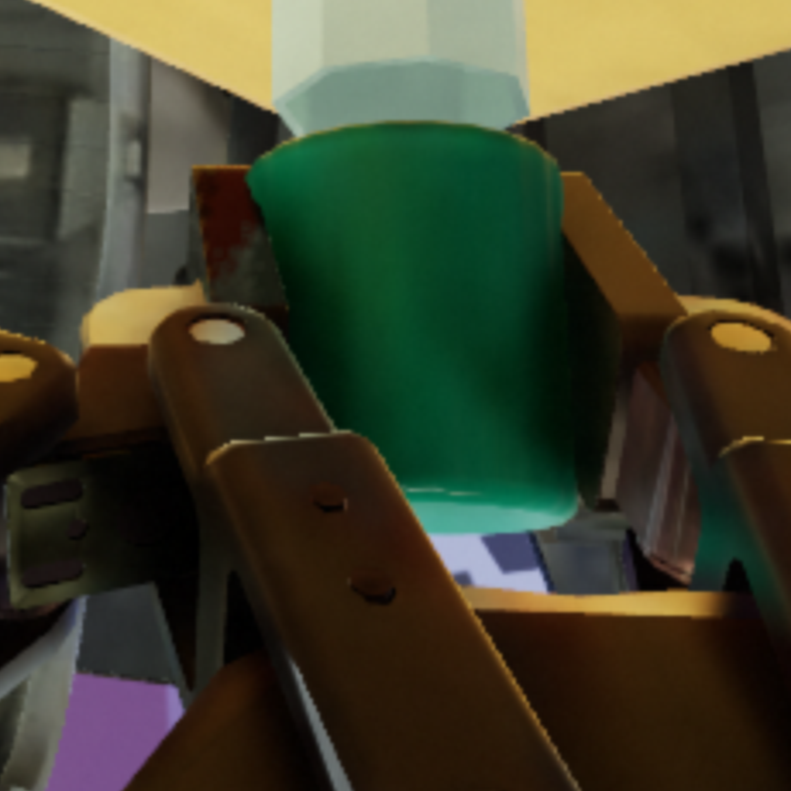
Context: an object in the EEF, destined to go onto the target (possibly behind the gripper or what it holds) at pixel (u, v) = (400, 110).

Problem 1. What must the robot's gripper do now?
It's lined up and straight, so push it straight on.

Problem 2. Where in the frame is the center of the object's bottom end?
[398, 171]

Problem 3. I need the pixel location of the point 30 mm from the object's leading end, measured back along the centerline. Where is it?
[407, 439]

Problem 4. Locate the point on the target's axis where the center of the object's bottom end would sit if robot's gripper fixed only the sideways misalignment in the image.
[401, 170]

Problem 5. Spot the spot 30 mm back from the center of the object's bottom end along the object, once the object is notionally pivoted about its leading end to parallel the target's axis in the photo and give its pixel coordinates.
[406, 438]

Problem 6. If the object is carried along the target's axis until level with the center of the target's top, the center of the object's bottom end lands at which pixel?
[396, 112]

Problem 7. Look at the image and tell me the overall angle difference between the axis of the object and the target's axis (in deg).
1 degree
